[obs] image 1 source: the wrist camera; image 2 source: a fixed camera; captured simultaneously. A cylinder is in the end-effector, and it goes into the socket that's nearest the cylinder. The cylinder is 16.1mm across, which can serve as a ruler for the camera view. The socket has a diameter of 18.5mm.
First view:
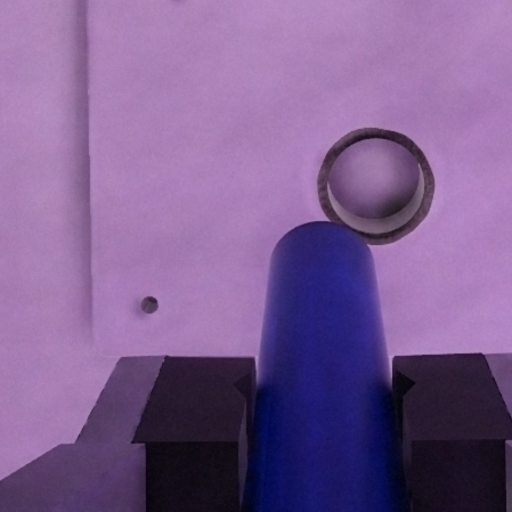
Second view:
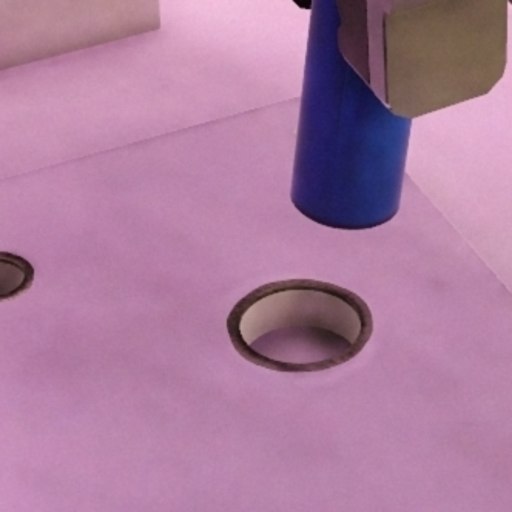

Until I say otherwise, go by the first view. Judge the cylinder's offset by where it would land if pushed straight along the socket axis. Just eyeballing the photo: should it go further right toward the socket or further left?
It should go further right.
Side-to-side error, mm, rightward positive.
-10.4 mm
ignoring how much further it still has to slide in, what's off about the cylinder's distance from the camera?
it's too far
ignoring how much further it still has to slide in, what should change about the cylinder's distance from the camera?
make it closer
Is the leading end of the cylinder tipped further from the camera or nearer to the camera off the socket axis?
Nearer
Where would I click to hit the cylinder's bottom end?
x=322, y=269
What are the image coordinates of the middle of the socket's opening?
x=376, y=186
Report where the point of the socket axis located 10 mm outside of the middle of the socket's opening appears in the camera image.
x=380, y=205
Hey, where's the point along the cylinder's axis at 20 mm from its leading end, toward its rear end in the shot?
x=323, y=360
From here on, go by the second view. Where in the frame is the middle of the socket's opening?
x=300, y=324
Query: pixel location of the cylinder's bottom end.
x=345, y=200
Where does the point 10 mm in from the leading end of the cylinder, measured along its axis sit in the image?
x=352, y=141
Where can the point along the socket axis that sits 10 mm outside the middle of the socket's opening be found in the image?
x=299, y=272
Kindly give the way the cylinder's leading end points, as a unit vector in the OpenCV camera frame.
[-0.10, 0.82, 0.56]
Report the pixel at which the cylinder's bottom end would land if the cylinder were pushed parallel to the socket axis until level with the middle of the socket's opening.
x=344, y=357
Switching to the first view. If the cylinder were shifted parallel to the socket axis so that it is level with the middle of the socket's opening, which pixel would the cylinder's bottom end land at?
x=323, y=200
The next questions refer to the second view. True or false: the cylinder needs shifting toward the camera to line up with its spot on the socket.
False
